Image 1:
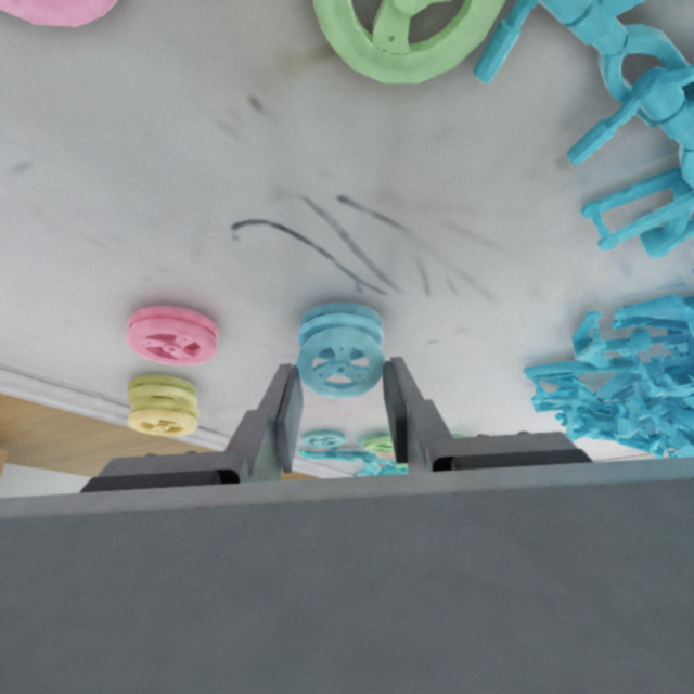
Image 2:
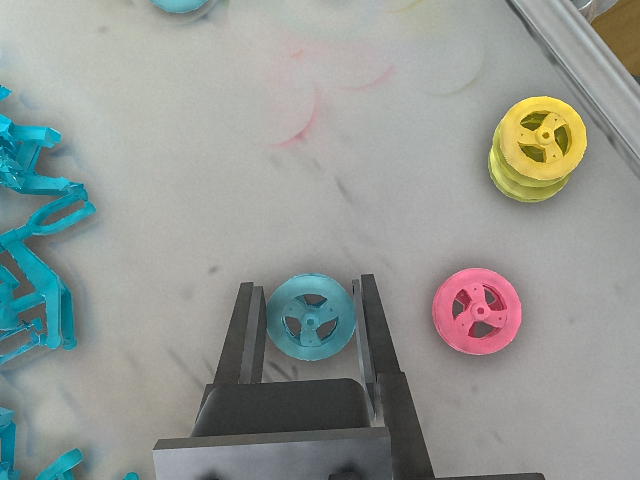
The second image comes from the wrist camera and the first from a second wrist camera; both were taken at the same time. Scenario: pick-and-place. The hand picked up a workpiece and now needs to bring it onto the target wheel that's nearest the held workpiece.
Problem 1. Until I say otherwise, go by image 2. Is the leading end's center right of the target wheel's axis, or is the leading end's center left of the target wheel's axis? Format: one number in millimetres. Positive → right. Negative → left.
0.0
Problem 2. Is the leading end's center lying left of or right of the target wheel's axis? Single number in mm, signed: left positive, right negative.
0.0
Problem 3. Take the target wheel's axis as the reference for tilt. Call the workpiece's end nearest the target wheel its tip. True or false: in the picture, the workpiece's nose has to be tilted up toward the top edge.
False
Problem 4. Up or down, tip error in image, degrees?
Up 24.6°
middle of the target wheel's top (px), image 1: (340, 345)
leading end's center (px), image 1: (340, 360)
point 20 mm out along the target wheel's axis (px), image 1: (341, 398)
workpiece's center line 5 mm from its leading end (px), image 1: (341, 369)
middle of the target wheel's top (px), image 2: (311, 316)
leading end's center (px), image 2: (310, 315)
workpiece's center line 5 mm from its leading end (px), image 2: (310, 322)
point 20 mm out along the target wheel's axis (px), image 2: (309, 318)
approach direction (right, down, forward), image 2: [0.00, 0.14, 0.99]
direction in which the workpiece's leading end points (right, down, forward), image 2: [0.00, -0.29, 0.96]
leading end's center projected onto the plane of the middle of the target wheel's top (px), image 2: (310, 315)
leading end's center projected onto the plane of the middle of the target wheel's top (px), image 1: (340, 346)
